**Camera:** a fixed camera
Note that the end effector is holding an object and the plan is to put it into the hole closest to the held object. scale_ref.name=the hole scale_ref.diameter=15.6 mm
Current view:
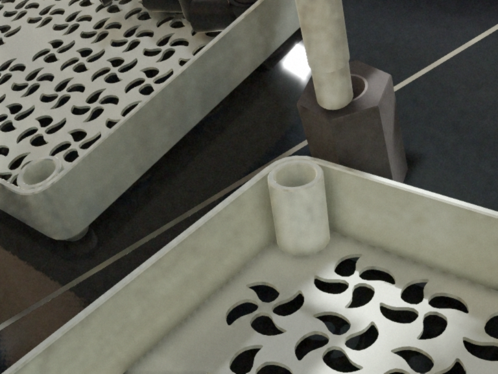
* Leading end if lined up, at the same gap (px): (343, 87)
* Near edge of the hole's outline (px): (346, 101)
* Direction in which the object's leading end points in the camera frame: [0.21, 0.69, 0.69]
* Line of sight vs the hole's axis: 54 degrees
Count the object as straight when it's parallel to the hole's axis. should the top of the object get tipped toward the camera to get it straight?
no
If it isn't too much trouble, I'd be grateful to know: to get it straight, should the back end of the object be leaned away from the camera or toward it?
Away
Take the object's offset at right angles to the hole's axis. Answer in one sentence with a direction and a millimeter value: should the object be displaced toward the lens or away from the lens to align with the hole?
It should be displaced 6 mm away from the lens.
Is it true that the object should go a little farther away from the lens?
Yes
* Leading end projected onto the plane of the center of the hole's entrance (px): (335, 101)
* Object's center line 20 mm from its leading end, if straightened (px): (324, 52)
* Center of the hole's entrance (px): (343, 88)
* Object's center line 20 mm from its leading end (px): (327, 53)
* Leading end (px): (335, 99)
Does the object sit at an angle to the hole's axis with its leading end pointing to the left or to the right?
Left
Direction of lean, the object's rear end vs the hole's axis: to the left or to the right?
Right
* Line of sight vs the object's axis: 51 degrees
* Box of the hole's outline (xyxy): [322, 75, 365, 102]
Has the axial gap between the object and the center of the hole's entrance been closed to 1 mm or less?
Yes
